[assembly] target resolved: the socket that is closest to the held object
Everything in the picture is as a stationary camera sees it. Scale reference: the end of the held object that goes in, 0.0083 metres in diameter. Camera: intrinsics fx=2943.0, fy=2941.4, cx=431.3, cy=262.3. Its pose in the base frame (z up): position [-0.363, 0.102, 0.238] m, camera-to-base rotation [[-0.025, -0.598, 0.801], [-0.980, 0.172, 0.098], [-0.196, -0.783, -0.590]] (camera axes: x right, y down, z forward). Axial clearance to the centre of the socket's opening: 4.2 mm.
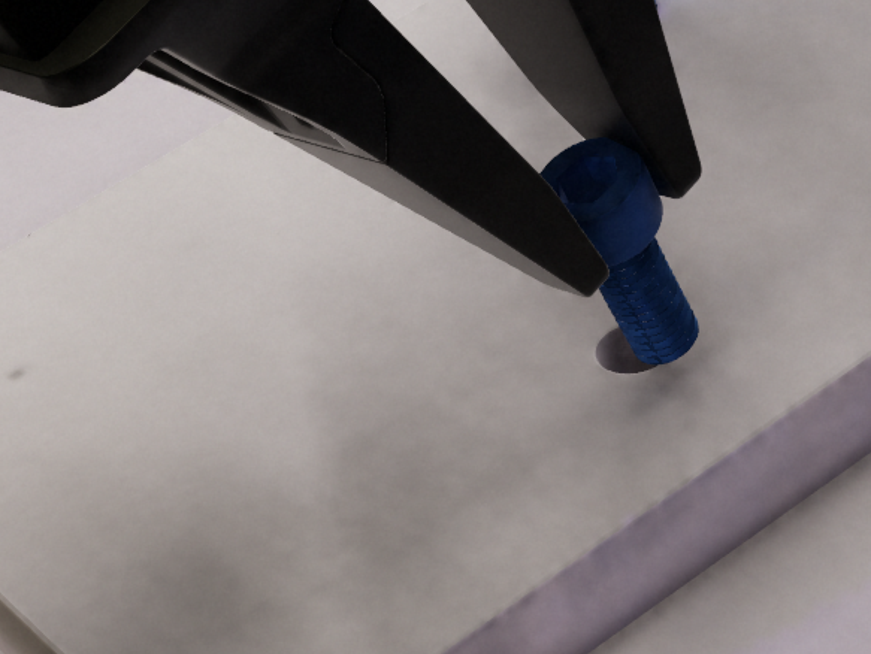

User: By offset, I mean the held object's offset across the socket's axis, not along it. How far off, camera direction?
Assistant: 5.0 mm too close to the camera.
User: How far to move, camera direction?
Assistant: 5.0 mm away from the camera.
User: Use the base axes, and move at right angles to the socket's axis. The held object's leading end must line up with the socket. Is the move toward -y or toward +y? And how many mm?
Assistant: +y, 4.1 mm
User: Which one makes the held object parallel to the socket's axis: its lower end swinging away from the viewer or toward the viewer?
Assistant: Toward
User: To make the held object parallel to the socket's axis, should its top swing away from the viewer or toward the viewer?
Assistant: Away
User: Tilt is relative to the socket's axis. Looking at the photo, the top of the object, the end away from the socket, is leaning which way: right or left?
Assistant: left
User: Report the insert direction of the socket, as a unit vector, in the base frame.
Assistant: [0.00, 0.00, -1.00]
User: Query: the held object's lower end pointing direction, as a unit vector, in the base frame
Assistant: [0.14, -0.19, -0.97]
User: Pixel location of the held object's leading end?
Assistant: (666, 338)
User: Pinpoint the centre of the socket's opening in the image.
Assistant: (634, 346)
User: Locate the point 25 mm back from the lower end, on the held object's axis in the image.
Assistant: (594, 197)
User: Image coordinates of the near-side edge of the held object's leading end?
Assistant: (672, 364)
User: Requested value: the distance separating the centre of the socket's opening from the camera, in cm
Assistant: 34.9 cm
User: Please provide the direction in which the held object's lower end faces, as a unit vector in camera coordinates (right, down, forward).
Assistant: [0.37, 0.64, 0.67]
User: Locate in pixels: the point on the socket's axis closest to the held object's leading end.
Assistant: (628, 319)
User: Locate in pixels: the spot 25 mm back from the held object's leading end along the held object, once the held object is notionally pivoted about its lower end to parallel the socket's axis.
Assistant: (633, 166)
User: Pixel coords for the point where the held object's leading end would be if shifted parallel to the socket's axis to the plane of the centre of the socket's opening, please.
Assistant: (672, 366)
